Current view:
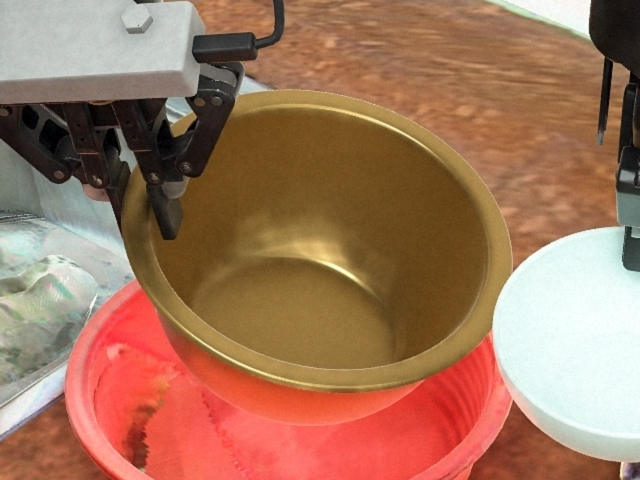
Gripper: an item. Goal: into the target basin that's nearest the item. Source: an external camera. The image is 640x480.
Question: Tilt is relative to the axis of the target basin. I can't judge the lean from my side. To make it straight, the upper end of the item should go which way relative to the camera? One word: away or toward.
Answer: away

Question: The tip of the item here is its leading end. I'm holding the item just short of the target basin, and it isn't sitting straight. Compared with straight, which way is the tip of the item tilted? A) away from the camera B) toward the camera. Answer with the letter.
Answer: A

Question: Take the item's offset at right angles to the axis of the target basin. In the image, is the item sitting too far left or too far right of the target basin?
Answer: Right

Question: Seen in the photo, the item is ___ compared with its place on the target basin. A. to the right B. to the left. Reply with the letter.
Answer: A

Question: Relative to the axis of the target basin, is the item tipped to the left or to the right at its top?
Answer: Right

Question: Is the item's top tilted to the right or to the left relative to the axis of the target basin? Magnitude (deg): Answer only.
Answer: 11° right

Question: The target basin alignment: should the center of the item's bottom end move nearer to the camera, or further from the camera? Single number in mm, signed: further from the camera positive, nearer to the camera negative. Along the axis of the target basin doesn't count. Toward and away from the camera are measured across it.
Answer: 0
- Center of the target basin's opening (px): (289,365)
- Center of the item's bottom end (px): (291,339)
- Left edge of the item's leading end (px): (188,331)
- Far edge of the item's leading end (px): (291,260)
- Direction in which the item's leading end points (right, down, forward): [-0.17, 0.65, 0.74]
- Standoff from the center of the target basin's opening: 18 mm
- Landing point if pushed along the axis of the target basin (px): (292,365)
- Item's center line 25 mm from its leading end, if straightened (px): (289,301)
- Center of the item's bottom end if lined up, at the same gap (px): (288,338)
